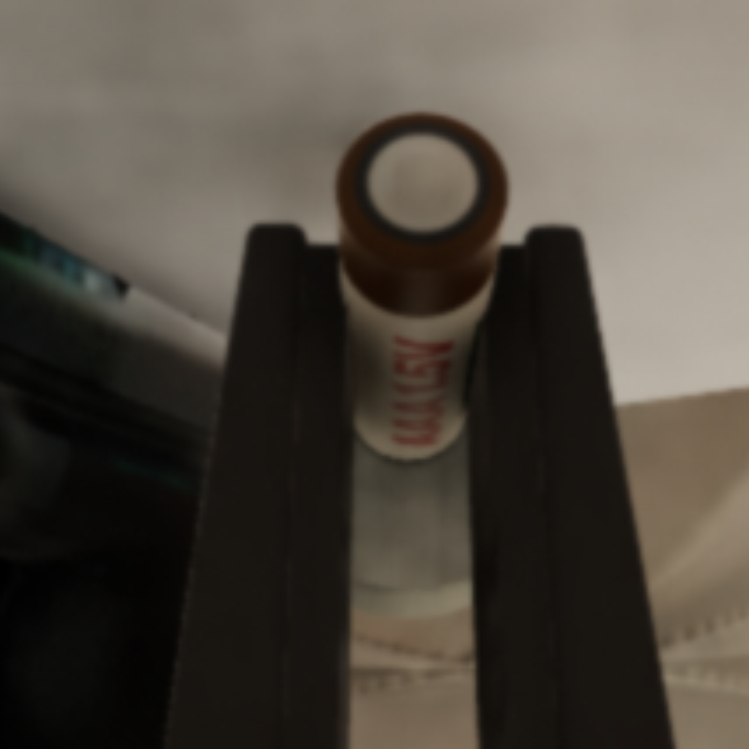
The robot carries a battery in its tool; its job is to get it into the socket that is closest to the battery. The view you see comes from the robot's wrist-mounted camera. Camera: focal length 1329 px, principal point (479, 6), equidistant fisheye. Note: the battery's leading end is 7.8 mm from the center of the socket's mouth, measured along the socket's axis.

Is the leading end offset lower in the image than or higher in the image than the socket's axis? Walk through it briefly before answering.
Leading end at (408, 405), socket at (408, 406)
Gap along the axis ≈ 7.8 mm
Pushed straight in, it lands at (408, 424)
Its miss has a component of 17.8 px down in the image
Scale that way ≈ 10.36 px/mm
Offset = 17.8 / 10.36 = 1.7 mm
Final answer: lower
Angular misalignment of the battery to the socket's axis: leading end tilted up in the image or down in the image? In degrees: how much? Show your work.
Leading end at (408, 405)
30 mm back along its center line: (416, 270)
If it were straight, that would be at (408, 303)
The difference has a component of 33.2 px up in the image
At about 14.22 px/mm, that's 33.2 / 14.22 = 2.3 mm
Its rear end leans asin(2.3 / 30) = 4° that way, so its leading end points down in the image
Final answer: 4° down
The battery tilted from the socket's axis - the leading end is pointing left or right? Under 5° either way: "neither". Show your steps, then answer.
Leading end at (408, 405)
30 mm back along its center line: (416, 270)
If it were straight, that would be at (408, 303)
The difference has a component of 8.1 px right
At about 15.07 px/mm, that's 8.1 / 15.07 = 0.5 mm
Its rear end leans asin(0.5 / 30) = 1° that way, so its leading end points left
Final answer: neither
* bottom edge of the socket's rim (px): (407, 465)
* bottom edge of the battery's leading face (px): (407, 461)
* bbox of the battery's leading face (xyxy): [349, 351, 466, 461]
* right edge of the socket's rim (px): (468, 407)
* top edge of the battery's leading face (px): (409, 351)
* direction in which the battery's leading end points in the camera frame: [-0.07, 0.57, 0.82]
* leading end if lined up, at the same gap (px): (407, 386)
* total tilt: 5°
